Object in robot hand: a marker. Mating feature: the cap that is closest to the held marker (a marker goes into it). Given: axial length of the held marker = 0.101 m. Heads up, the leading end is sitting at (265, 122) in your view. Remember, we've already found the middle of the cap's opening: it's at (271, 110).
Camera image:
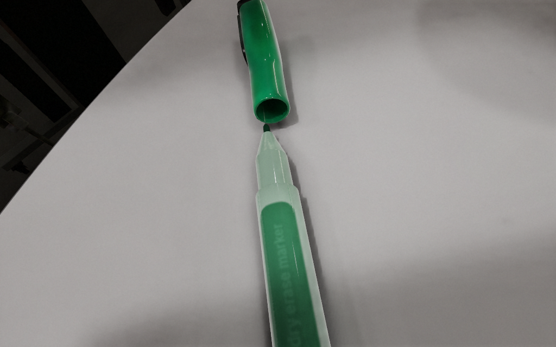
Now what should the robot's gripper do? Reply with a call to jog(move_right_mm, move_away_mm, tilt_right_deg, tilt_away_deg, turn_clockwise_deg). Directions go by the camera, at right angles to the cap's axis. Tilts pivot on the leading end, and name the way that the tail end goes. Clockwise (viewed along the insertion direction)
jog(2.3, -1.5, 0, 1, 0)
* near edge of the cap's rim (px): (270, 98)
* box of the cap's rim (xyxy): [256, 98, 287, 122]
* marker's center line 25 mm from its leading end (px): (277, 195)
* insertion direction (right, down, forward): [-0.13, -0.80, 0.58]
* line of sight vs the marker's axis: 44 degrees
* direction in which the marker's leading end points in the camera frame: [-0.13, -0.79, 0.60]
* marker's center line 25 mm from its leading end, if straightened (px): (277, 196)
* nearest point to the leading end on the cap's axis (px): (273, 117)
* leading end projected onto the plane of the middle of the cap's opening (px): (264, 116)
